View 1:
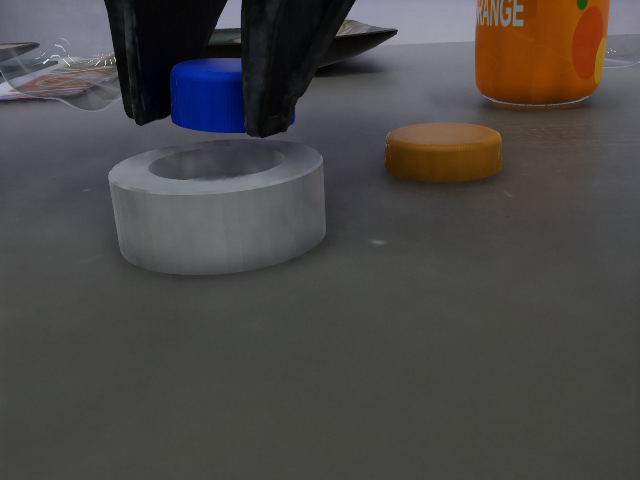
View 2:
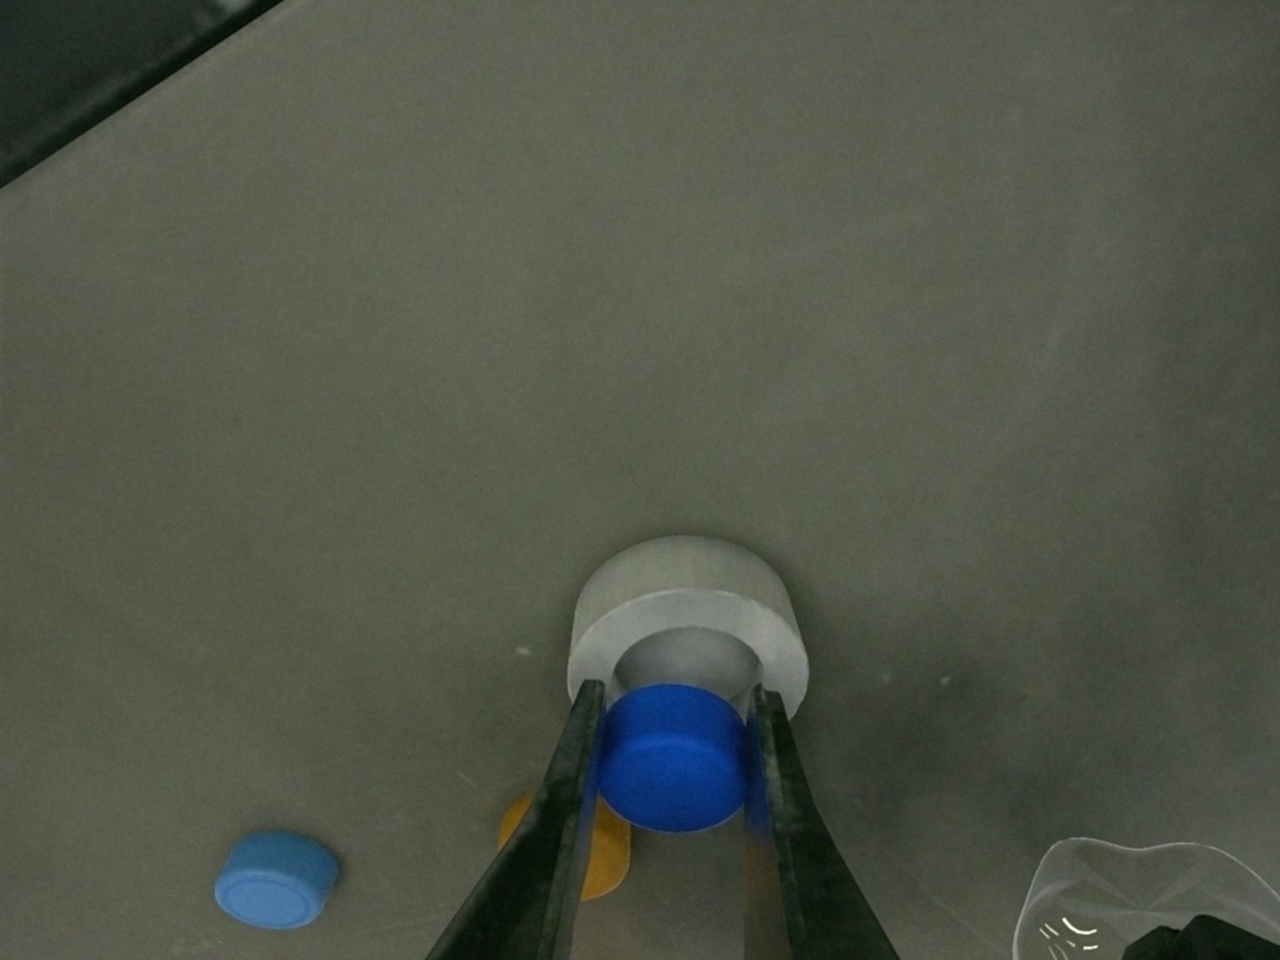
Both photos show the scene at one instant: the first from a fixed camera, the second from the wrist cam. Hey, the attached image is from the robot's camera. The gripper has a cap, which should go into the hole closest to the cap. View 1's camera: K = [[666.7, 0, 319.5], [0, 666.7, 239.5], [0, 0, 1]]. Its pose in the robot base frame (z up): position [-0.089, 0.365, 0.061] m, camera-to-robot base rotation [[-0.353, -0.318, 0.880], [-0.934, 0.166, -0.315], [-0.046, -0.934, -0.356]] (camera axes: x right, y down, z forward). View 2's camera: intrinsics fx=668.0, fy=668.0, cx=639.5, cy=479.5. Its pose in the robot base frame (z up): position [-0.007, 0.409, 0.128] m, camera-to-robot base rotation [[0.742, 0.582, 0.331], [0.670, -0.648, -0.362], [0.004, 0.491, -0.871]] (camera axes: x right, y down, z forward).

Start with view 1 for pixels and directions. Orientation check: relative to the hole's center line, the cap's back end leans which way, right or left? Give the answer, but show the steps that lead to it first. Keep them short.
Leading end at (234, 119)
10 mm back along its center line: (233, 79)
If it were straight, that would be at (230, 79)
The difference has a component of 2.9 px right
At about 4.04 px/mm, that's 2.9 / 4.04 = 0.7 mm
Its back end leans asin(0.7 / 10) = 4° that way, so its leading end points left
Answer: Right
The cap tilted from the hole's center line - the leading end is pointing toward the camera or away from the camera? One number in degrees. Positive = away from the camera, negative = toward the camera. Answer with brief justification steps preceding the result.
If it were straight, the cap would be seen about 80° from end-on
It's seen about 78° from end-on
Its back end leans 80 - 78 = 2° toward the camera, so its leading end points away from the camera
Answer: 2
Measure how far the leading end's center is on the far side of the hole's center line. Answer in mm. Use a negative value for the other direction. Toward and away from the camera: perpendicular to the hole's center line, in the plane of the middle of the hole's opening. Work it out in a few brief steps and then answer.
View 1: leading end at (234, 119), hole at (217, 161)
View 2: leading end at (673, 735), hole at (687, 685)
Let g be the gap along the axis, d the offset away from view 1's camera, and s the offset to the right in view 1
s ≈ 5.3 mm
In view 1 it looks 10.3 mm out along the axis: 0.97 g + 0.23 d = 10.3
In view 2 it looks -4.0 mm across the axis (right is positive): 0.5 d - 0.86 s = -4.0
Solving: g = 10.4 mm, d = 1.1 mm
Answer: 1.1
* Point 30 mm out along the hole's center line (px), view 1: (204, 40)
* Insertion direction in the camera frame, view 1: [0.05, 0.93, 0.36]
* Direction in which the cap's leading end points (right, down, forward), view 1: [-0.03, 0.93, 0.37]
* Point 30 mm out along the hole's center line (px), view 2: (698, 807)
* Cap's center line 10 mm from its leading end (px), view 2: (672, 776)
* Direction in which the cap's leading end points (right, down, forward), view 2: [0.07, -0.50, 0.86]
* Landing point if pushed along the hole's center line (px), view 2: (671, 697)
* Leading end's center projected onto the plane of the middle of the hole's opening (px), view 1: (237, 159)
